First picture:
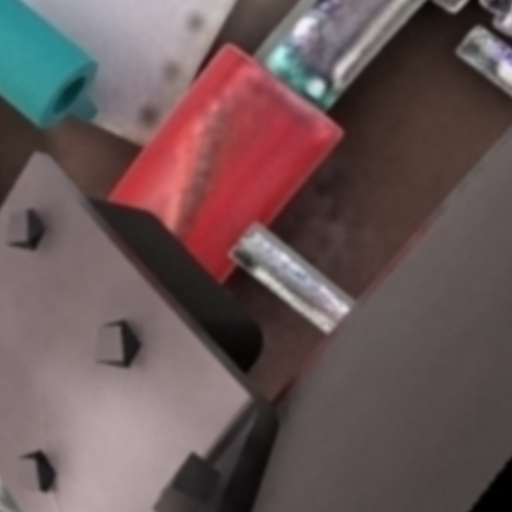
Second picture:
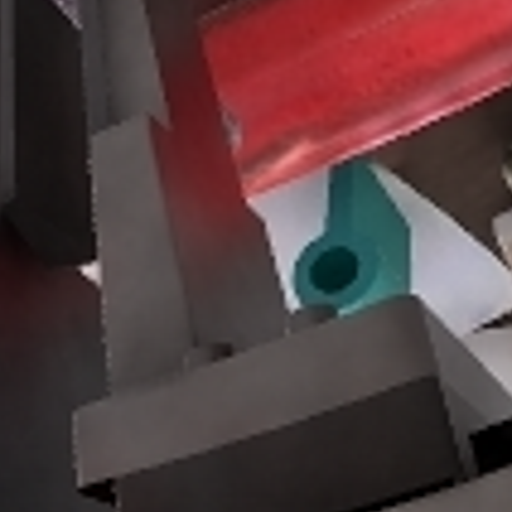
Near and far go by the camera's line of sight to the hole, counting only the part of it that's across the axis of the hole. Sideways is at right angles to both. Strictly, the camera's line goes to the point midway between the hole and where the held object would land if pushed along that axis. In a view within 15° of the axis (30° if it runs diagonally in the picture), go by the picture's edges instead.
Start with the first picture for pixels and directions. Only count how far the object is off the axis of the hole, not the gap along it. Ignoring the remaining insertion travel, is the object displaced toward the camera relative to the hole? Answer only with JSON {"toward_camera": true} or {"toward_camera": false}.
{"toward_camera": true}
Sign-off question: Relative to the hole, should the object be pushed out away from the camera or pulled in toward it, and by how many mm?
Out away from the camera, 2.2 mm
